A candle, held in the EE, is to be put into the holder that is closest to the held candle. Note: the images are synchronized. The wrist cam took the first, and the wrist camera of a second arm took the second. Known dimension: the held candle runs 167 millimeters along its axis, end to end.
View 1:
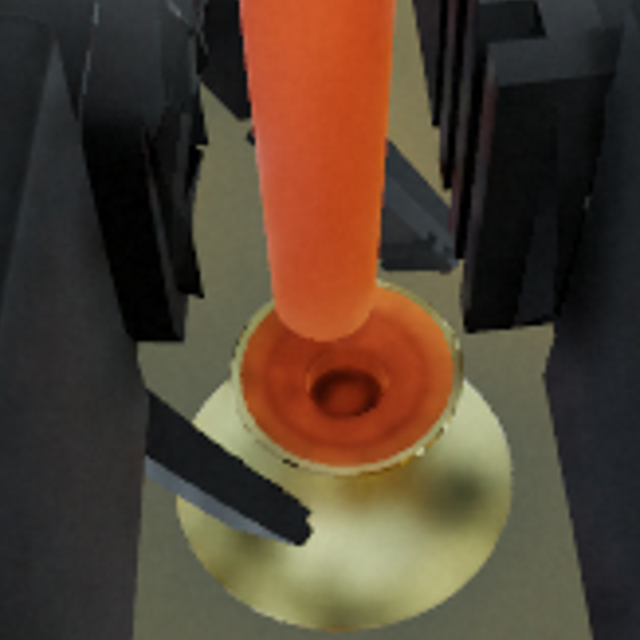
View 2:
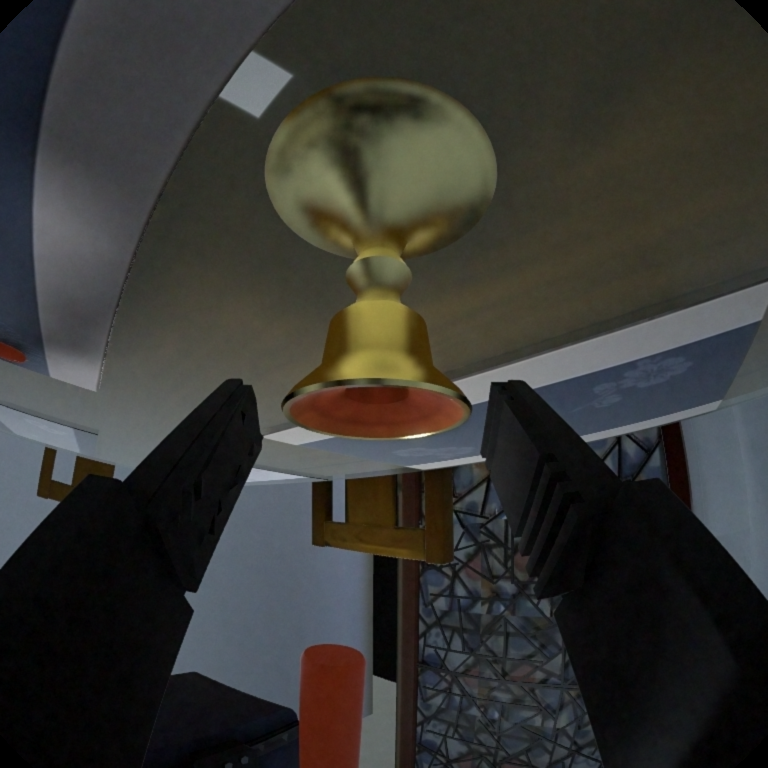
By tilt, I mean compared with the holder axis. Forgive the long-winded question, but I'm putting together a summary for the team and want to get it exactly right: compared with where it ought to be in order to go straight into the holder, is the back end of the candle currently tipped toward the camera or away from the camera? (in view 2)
Away

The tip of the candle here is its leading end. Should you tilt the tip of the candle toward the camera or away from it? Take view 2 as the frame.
away

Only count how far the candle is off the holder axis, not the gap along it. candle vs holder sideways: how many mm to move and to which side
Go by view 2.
7.1 mm, right

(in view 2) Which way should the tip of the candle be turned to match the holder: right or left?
Left

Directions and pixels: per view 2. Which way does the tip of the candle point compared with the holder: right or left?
Right

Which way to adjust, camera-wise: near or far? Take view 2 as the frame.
Near.

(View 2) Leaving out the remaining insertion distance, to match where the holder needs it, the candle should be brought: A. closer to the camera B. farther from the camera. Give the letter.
A
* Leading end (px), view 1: [324, 298]
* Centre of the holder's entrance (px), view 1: [346, 371]
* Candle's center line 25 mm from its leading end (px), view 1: [322, 215]
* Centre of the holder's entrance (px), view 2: [376, 419]
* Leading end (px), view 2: [333, 654]
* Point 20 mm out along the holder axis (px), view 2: [375, 529]
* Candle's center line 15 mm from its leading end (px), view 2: [330, 719]
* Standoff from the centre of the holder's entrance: 0.0439 m
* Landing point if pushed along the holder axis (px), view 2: [338, 419]
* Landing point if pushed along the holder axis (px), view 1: [327, 410]
